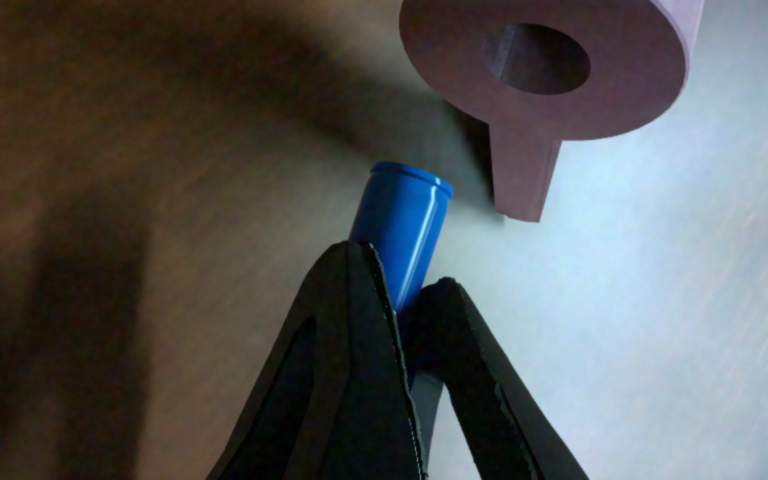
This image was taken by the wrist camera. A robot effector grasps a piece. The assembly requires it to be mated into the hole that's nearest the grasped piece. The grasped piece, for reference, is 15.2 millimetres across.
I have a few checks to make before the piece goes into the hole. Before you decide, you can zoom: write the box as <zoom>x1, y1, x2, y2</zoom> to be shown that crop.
<zoom>310, 0, 720, 410</zoom>
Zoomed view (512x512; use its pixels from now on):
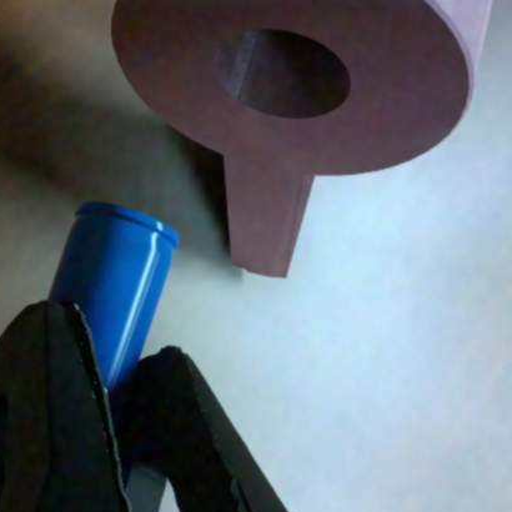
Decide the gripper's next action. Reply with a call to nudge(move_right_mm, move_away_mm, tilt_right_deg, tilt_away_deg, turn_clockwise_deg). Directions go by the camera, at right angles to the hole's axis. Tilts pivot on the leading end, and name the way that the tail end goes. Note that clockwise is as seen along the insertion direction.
nudge(14.1, -4.6, -1, -10, 0)
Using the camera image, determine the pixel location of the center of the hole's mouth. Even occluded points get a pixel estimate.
(280, 76)
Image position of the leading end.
(128, 223)
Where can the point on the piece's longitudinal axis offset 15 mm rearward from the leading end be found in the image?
(95, 323)
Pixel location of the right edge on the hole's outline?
(347, 97)
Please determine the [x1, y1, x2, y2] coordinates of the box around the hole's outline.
[214, 29, 350, 118]
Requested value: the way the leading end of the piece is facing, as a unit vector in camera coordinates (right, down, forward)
[0.31, -0.94, 0.17]
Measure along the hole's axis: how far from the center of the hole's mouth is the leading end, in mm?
27.8 mm
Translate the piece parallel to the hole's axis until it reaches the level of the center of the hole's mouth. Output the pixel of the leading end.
(183, 66)
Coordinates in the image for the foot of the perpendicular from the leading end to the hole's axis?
(230, 241)
